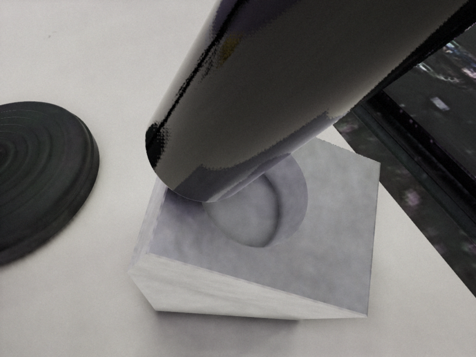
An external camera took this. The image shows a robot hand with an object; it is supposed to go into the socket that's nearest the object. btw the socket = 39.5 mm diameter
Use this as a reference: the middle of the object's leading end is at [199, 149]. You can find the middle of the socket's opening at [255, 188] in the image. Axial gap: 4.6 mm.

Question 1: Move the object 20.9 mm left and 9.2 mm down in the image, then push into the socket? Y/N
No. That move goes the wrong way. Tilt the object's rear end 4 degrees left, pivoting on its leading end. Shift the object 20.9 mm right and 9.2 mm down in the image. Then guide it straight in.
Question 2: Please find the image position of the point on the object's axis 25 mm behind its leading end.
[232, 113]
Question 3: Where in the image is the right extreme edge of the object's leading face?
[249, 158]
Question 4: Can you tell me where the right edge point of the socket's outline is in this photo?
[307, 194]
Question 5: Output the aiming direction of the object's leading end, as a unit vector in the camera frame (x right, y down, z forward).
[-0.42, 0.32, 0.85]
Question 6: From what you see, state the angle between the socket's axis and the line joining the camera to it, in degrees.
29
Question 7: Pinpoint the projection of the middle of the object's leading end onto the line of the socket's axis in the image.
[261, 184]
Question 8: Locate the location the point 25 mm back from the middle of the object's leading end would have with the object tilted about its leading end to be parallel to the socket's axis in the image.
[225, 114]
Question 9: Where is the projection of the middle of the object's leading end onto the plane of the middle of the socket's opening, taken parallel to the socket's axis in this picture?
[196, 154]
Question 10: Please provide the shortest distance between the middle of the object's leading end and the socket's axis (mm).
22.9
